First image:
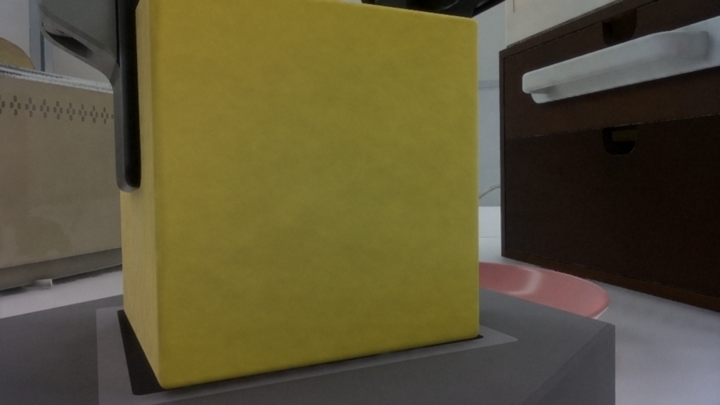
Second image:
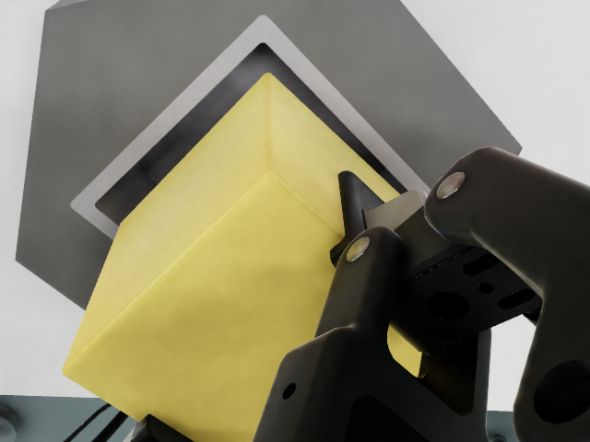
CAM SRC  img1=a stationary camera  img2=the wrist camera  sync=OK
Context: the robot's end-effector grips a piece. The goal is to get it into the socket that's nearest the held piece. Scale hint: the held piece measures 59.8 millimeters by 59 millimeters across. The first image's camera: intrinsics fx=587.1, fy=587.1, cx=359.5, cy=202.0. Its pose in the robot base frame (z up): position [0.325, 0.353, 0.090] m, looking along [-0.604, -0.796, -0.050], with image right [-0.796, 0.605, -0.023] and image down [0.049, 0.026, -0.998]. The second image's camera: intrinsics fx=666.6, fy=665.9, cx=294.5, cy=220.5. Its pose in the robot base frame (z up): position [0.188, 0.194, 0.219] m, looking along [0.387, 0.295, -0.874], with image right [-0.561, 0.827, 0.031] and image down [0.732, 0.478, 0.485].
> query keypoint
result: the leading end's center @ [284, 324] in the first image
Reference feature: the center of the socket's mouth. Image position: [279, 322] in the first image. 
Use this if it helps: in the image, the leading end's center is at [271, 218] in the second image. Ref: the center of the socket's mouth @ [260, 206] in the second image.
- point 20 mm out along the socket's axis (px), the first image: [276, 233]
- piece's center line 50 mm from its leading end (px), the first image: [280, 91]
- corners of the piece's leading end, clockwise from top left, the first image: [123, 313], [349, 288], [481, 338], [160, 392]
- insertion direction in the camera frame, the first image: [0.02, 1.00, 0.05]
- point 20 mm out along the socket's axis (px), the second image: [259, 244]
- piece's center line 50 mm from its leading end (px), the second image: [273, 330]
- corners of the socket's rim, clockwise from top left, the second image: [92, 205], [263, 40], [424, 208], [258, 337]
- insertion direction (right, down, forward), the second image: [-0.03, -0.49, 0.87]
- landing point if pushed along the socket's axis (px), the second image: [271, 217]
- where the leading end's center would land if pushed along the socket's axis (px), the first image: [284, 327]

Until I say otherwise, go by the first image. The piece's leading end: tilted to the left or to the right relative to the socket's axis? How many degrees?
left, 0.6 degrees

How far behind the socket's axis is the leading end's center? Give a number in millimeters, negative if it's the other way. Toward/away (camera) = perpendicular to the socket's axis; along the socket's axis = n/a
-4.4

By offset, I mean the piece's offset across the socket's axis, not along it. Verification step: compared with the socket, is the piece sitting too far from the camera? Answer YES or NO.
NO

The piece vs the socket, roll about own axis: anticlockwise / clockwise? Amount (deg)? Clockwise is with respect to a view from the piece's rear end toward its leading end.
anticlockwise, 2.4 degrees

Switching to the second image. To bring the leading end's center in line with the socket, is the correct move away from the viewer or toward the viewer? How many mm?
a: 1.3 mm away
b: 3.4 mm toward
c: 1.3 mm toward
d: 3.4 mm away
b

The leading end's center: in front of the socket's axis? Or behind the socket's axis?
behind
